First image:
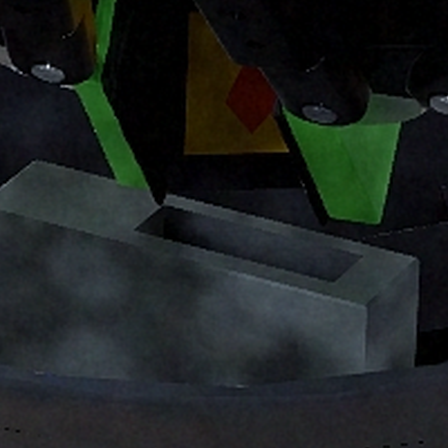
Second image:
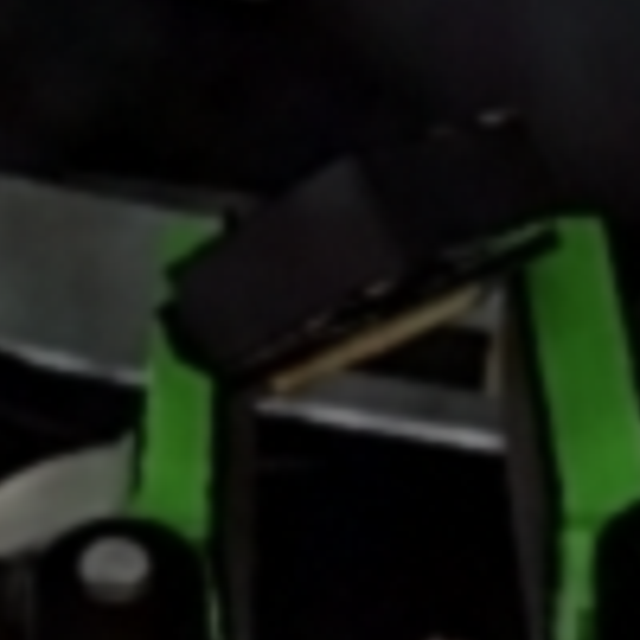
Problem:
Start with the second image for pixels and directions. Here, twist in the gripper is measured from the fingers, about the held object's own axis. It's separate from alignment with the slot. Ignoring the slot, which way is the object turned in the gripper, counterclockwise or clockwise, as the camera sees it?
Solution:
It's turned counterclockwise in the gripper.
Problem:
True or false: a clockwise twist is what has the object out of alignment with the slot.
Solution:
False
